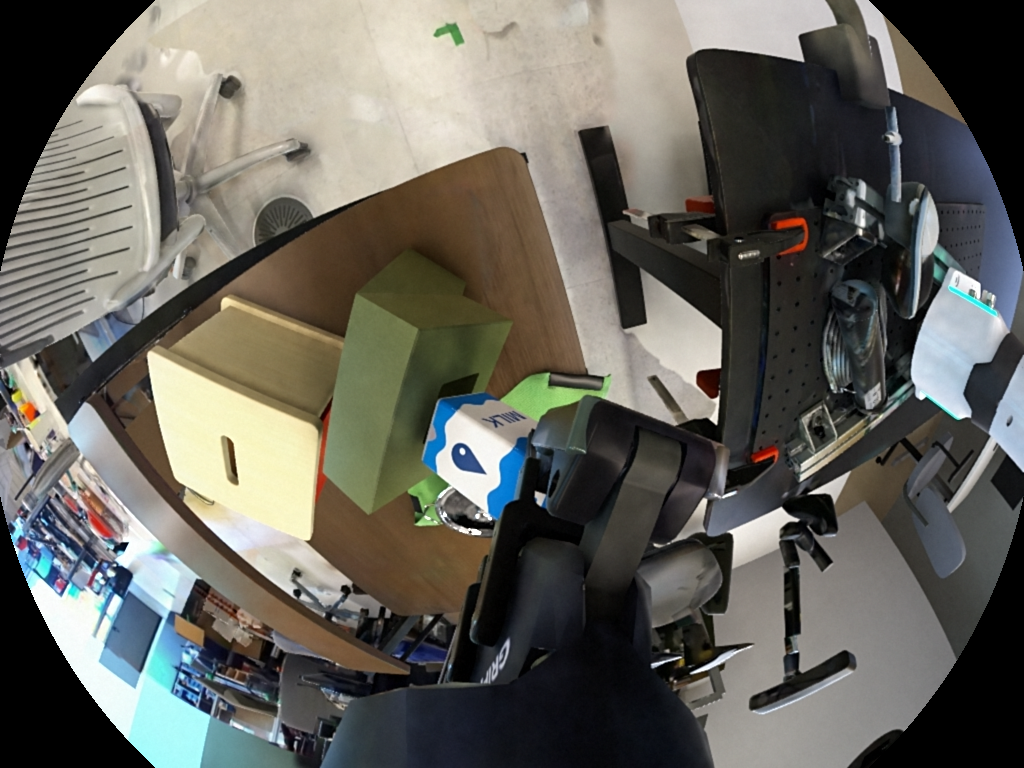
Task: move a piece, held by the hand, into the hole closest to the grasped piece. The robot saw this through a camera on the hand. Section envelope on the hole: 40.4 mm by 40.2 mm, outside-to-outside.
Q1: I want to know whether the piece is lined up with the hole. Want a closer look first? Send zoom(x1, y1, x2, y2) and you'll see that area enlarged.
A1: zoom(290, 310, 520, 540)
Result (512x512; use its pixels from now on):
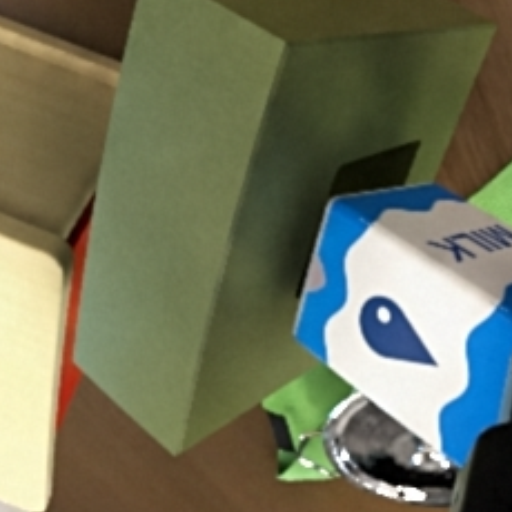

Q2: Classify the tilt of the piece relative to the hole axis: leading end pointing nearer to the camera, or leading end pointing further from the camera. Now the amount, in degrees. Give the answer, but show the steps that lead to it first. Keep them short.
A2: If it were straight, the piece would be seen about 69° from end-on
It's seen about 57° from end-on
Its back end leans 69 - 57 = 12° nearer to the camera, so its leading end points further from the camera
Final answer: Further, 12°

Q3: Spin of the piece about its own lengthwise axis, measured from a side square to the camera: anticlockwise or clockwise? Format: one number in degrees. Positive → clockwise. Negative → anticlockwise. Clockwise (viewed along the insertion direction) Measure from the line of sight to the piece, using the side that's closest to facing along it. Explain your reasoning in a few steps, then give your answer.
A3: Across its leading end, its midline runs from (341, 319) to (378, 187)
Square to the camera, that would run from (316, 318) to (401, 193)
So it's rolled about 31° anticlockwise
Final answer: -31

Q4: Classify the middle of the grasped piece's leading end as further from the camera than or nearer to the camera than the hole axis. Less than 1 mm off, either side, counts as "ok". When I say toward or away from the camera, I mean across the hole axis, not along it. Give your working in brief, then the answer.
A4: Leading end at (358, 255), hole at (359, 217)
Gap along the axis ≈ 9.4 mm
Pushed straight in, it lands at (329, 236)
Its miss has a component of 14.4 px nearer to the camera
Scale that way ≈ 1.53 px/mm
Offset = 14.4 / 1.53 = 9.4 mm
Final answer: Nearer
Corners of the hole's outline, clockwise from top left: (338, 165), (423, 137), (376, 257), (292, 302)
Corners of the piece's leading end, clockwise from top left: (322, 195), (426, 180), (388, 303), (287, 336)
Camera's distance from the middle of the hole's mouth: 21.1 cm
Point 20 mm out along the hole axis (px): (421, 256)
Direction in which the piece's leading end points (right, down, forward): [-0.78, -0.41, 0.47]
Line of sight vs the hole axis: 67°
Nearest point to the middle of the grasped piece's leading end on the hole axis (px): (387, 235)
